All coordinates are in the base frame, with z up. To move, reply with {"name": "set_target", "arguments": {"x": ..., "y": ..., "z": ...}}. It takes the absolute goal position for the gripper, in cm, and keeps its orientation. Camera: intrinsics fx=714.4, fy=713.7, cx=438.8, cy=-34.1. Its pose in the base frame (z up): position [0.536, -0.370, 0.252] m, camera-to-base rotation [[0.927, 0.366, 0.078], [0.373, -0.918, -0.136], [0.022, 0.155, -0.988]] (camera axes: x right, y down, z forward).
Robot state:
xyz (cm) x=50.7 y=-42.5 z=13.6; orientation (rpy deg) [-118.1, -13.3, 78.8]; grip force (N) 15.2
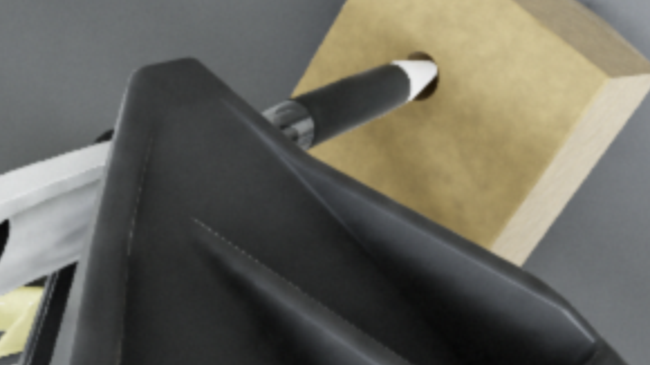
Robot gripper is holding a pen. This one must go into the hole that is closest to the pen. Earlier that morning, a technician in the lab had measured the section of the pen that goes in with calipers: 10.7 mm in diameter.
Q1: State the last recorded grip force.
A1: 15.2 N

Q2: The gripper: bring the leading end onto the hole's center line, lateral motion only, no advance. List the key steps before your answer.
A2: Now at x=50.7 y=-42.5 z=13.6
Move by x=-0.3 y=-0.4 z=-0.2
x: 50.7 - 0.3 = 50.4
y: -42.5 - 0.4 = -42.9
z: 13.6 - 0.2 = 13.4
Final answer: {"name": "set_target", "arguments": {"x": 50.4, "y": -42.9, "z": 13.4}}
